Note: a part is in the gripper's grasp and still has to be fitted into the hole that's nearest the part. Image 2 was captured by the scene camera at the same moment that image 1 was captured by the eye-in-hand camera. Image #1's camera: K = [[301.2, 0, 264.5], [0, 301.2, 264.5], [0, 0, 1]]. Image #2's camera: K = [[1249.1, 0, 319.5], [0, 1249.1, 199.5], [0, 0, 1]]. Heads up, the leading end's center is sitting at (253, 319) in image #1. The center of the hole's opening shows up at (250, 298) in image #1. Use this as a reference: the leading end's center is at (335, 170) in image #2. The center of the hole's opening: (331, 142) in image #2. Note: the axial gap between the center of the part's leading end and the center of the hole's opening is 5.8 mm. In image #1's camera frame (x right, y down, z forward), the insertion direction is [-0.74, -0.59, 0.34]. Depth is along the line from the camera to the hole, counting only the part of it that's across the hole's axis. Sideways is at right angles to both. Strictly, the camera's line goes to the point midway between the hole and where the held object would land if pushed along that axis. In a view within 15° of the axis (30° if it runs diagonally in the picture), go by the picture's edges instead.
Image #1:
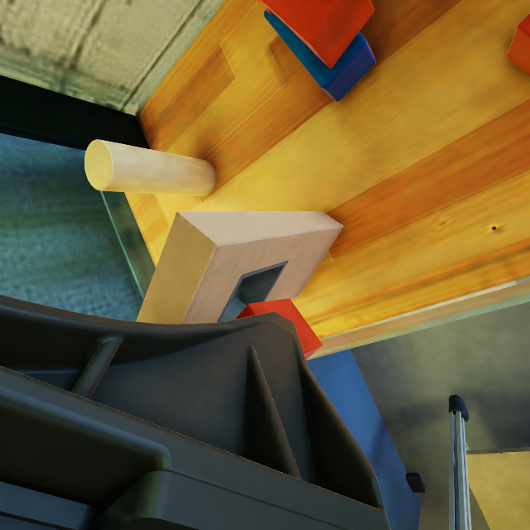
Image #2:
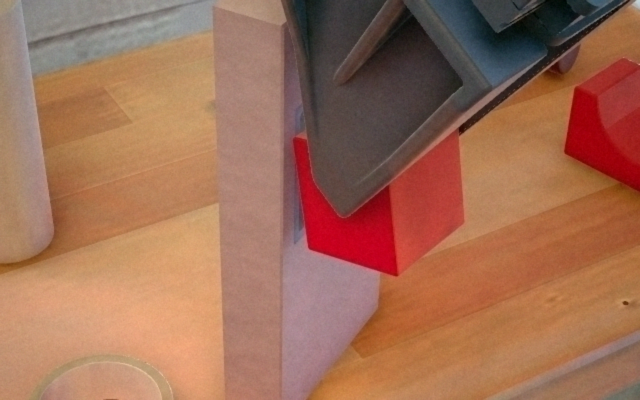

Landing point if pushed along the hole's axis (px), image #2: (315, 163)
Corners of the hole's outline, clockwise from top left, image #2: (300, 113), (365, 52), (359, 167), (298, 232)

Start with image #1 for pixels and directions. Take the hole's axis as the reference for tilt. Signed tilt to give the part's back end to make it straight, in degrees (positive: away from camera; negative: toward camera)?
+3.9°

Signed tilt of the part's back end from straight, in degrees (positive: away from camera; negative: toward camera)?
-3.9°

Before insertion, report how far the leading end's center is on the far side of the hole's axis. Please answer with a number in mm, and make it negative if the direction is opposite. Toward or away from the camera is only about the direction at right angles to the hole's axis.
5.9

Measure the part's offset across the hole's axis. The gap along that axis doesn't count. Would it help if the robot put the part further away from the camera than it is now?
No

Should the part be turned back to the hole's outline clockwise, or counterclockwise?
counterclockwise

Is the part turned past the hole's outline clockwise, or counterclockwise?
clockwise

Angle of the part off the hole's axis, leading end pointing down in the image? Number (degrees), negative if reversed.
-14.4

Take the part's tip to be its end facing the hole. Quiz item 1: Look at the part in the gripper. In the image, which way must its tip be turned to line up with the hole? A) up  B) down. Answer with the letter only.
B
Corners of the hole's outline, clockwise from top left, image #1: (243, 278), (284, 264), (255, 313), (211, 337)
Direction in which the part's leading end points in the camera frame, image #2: [-0.77, -0.23, 0.60]
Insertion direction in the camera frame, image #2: [-0.87, -0.31, 0.38]
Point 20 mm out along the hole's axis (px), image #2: (402, 165)
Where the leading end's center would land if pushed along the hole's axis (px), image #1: (244, 311)

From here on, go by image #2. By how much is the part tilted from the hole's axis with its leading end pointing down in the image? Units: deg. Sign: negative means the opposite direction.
2.9

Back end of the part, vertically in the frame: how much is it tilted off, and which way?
2.9°, up

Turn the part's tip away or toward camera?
toward

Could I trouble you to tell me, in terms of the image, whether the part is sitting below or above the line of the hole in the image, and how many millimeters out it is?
Below, 6.3 mm

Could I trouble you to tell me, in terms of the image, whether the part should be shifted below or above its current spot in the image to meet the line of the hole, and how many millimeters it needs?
Above, 6.3 mm
